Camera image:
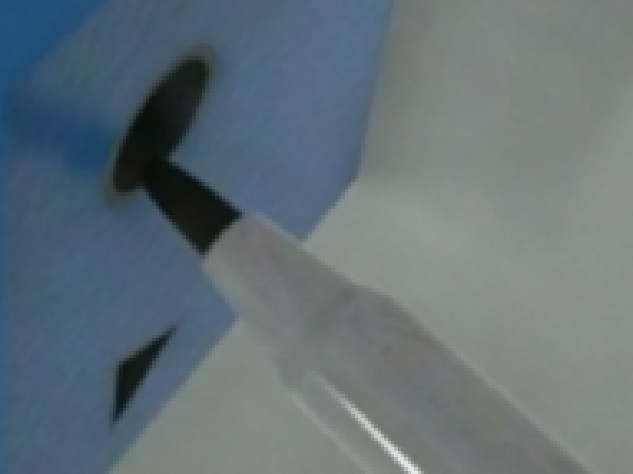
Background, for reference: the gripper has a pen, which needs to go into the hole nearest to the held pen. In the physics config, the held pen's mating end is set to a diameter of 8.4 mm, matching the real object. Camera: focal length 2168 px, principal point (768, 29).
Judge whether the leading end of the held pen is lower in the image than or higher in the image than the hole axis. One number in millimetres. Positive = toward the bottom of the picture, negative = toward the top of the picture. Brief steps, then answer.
Leading end at (144, 163), hole at (161, 125)
Gap along the axis ≈ 0.2 mm
Pushed straight in, it lands at (142, 161)
Its miss has a component of 41.1 px toward the bottom of the picture
Scale that way ≈ 17.55 px/mm
Offset = 41.1 / 17.55 = 2.3 mm
Answer: 2.3

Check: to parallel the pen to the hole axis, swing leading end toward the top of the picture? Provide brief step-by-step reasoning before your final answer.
Leading end at (144, 163)
20 mm back along its center line: (394, 393)
If it were straight, that would be at (438, 333)
The difference has a component of 74.5 px toward the bottom of the picture
At about 17.98 px/mm, that's 74.5 / 17.98 = 4.1 mm
Its back end leans asin(4.1 / 20) = 12° that way, so its leading end points toward the top of the picture
Answer: no
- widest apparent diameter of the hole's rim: 158 px
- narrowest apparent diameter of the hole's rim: 51 px
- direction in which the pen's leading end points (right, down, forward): [-0.75, -0.64, 0.14]
